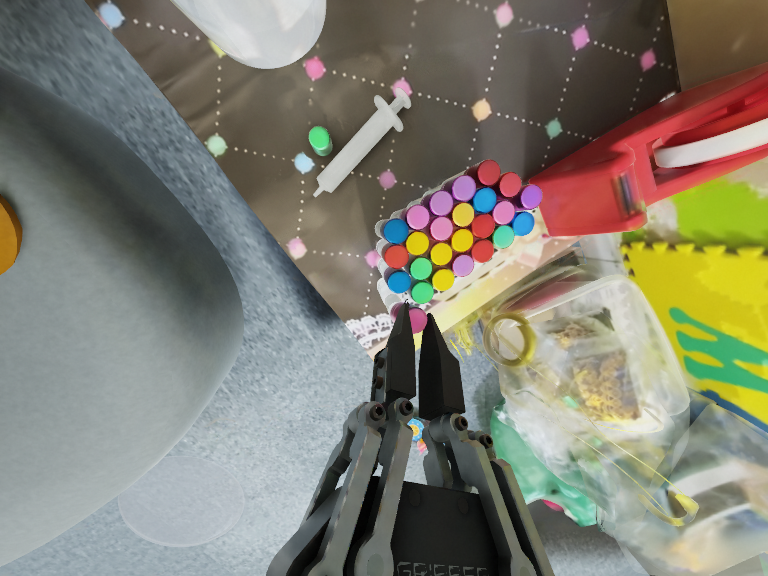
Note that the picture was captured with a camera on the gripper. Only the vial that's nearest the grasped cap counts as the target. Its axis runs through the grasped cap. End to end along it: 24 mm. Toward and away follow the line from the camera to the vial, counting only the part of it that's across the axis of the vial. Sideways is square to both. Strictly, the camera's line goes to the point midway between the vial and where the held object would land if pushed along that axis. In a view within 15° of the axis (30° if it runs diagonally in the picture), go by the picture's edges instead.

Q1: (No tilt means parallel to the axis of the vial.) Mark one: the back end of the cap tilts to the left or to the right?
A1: right
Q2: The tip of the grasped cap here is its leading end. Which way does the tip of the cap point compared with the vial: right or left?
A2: Left
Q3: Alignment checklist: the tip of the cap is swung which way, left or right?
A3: left
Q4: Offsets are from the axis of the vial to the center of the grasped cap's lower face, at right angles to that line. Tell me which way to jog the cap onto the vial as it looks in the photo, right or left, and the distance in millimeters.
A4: Left, 1.7 millimeters
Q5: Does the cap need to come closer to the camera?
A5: Yes.
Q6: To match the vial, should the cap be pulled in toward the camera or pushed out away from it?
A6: Pulled in
